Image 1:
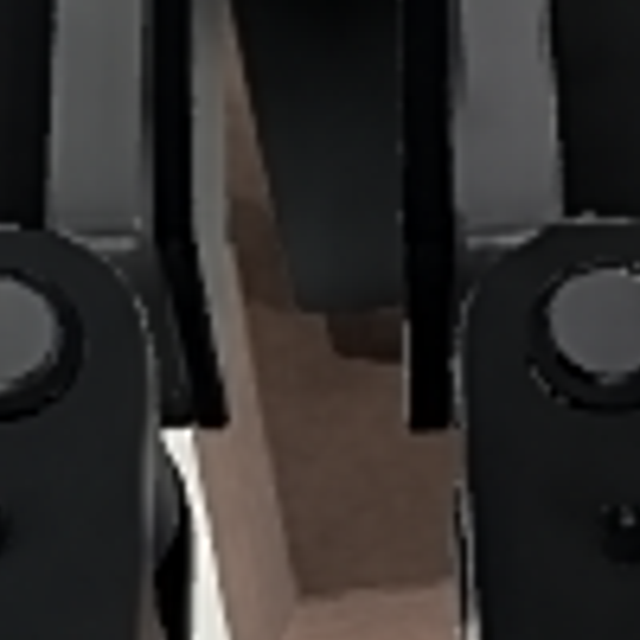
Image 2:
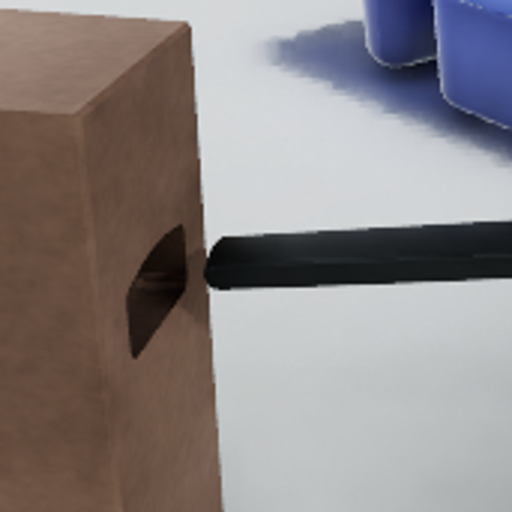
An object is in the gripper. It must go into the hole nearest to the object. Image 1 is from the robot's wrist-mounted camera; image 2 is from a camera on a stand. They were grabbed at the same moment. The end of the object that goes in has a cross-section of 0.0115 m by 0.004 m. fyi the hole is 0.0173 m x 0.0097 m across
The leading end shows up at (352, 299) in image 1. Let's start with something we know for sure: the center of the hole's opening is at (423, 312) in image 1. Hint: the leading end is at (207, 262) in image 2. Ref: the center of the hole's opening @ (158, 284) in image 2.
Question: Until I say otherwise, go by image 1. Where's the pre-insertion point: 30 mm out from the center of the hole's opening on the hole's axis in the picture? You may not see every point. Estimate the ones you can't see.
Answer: (493, 133)
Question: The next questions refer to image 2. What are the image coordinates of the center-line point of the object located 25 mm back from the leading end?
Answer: (427, 250)
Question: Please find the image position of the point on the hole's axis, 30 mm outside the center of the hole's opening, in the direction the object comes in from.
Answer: (432, 303)
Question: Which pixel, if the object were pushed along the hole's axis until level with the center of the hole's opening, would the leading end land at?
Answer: (180, 260)
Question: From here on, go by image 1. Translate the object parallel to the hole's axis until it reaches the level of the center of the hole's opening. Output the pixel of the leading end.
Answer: (346, 315)
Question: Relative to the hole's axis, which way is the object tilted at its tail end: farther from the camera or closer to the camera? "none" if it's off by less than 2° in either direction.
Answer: Closer
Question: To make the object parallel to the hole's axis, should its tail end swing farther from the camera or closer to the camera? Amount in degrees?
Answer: Farther, 7.4°
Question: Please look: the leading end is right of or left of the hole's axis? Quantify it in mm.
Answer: Left, 6.1 mm
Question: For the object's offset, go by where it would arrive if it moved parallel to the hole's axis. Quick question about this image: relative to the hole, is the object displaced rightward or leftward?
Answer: It's displaced leftward.
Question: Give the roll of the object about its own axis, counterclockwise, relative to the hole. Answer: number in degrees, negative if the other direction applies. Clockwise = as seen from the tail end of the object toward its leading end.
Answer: -6.4
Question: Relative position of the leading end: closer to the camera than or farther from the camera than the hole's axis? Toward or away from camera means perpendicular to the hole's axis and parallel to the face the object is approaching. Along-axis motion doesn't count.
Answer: Closer
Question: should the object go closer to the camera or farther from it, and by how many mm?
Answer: farther from the camera, 2.8 mm
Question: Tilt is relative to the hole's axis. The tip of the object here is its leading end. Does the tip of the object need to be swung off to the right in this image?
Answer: No.
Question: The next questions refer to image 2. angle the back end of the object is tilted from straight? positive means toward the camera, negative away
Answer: -8.7°
